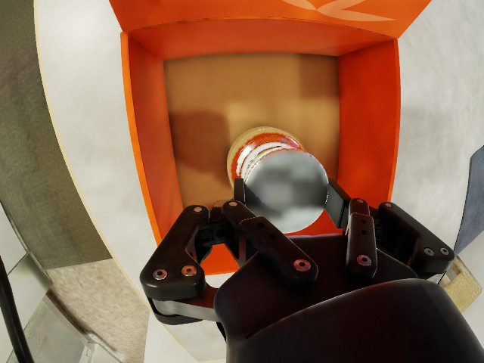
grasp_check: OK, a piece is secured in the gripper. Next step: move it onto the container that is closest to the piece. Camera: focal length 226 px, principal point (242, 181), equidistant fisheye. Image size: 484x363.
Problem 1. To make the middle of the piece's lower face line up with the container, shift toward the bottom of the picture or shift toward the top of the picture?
down
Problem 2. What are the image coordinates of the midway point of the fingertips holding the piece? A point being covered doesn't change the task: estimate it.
(284, 187)
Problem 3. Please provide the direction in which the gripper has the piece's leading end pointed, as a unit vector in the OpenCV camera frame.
[0.00, -0.19, 0.98]
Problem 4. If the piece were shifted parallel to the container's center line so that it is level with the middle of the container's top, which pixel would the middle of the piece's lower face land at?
(275, 177)
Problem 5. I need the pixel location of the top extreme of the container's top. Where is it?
(278, 145)
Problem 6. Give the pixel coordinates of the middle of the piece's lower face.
(284, 188)
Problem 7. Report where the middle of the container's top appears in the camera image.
(277, 179)
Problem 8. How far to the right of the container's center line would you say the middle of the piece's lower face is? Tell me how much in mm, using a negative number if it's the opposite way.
-2.1
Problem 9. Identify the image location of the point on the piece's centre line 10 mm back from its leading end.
(287, 191)
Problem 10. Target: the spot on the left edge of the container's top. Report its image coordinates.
(244, 180)
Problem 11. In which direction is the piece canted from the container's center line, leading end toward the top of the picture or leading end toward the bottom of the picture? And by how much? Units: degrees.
8 deg down
